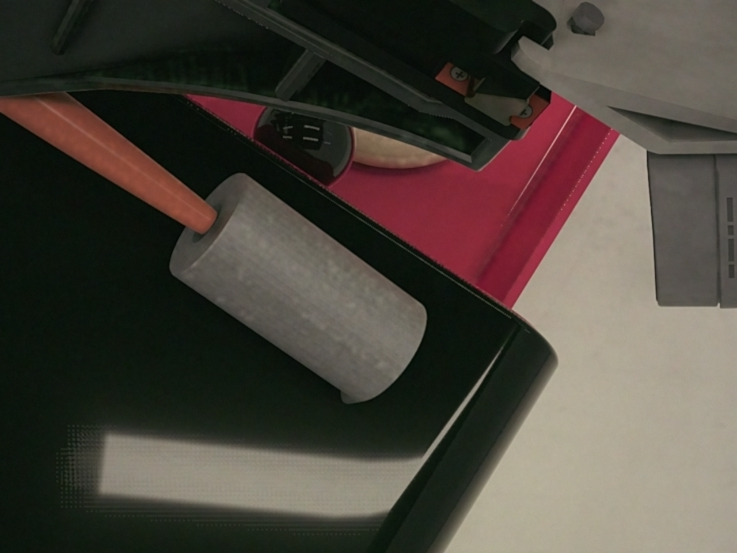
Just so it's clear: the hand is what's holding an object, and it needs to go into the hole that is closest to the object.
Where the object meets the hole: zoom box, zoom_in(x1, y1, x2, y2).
zoom_in(30, 100, 280, 350)
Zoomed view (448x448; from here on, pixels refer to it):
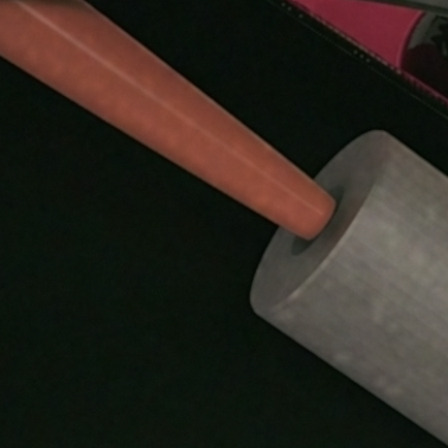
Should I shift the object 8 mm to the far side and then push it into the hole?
Yes. It's already straight, so go ahead.
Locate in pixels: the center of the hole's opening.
(317, 220)
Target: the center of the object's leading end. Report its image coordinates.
(326, 224)
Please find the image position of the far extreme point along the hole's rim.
(308, 213)
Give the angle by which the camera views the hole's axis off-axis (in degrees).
75 degrees
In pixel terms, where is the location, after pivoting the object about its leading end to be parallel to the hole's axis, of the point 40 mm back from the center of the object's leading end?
(68, 40)
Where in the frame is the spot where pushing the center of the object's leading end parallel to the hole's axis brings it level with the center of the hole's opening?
(332, 228)
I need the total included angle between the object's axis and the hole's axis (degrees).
1 degree
